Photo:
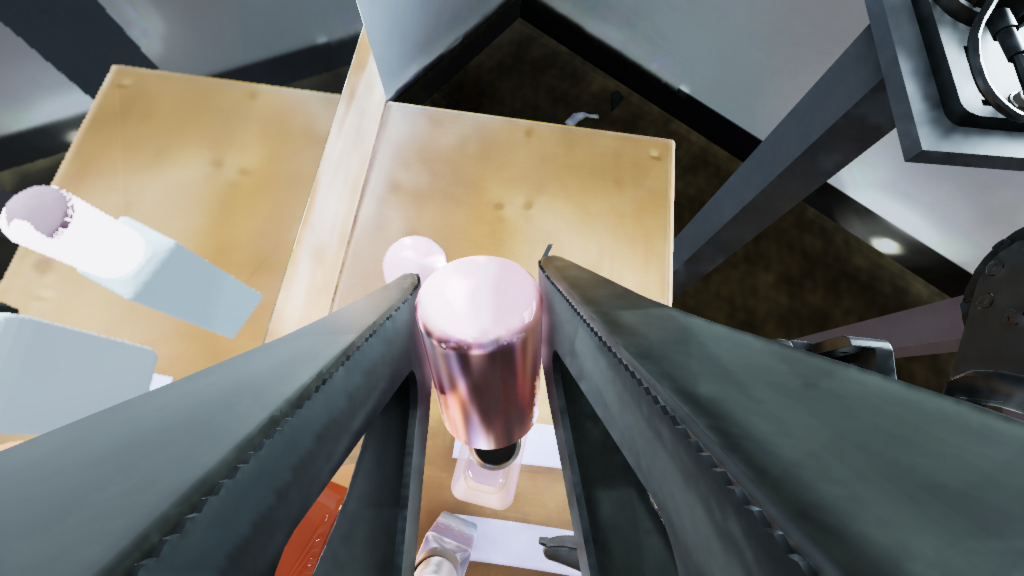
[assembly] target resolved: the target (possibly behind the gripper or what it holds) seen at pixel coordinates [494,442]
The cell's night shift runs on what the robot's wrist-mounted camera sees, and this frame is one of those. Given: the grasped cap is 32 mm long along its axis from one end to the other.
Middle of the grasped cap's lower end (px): [490, 403]
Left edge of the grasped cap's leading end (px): [441, 405]
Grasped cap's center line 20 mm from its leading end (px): [483, 338]
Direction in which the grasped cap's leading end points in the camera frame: [0.03, 0.71, 0.70]
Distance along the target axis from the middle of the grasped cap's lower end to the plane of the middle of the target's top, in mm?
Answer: Hard to tell when looking along the axis: probably 25 to 38 mm. A side view would settle it.
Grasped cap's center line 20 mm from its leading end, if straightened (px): [490, 393]
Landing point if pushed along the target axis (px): [490, 413]
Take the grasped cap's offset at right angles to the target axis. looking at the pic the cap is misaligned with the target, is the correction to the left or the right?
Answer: to the right
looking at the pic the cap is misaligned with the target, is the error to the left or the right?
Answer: to the left
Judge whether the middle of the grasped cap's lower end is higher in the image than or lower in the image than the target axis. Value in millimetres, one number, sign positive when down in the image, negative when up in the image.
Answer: -7.2
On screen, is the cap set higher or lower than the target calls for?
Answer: higher
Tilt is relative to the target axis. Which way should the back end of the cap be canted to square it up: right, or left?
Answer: It should be canted right.
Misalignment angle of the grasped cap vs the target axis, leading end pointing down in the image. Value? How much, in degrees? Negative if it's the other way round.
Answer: 27
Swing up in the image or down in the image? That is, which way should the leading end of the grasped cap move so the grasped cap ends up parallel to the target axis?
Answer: Up
